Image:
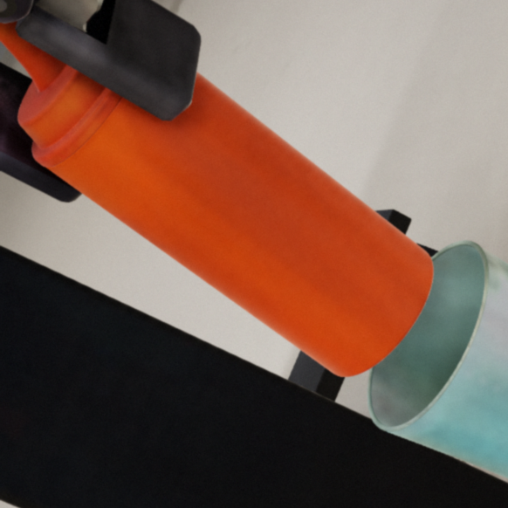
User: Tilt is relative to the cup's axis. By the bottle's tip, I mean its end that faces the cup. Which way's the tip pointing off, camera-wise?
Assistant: Away from the camera.

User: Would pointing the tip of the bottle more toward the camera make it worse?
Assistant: No

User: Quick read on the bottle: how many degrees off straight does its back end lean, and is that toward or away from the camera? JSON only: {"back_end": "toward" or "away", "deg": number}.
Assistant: {"back_end": "toward", "deg": 3}

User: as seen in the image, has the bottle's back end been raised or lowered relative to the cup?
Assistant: it's been raised.

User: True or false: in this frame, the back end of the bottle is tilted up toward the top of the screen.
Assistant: True

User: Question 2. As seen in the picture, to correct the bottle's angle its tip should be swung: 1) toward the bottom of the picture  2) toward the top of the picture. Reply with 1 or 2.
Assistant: 2
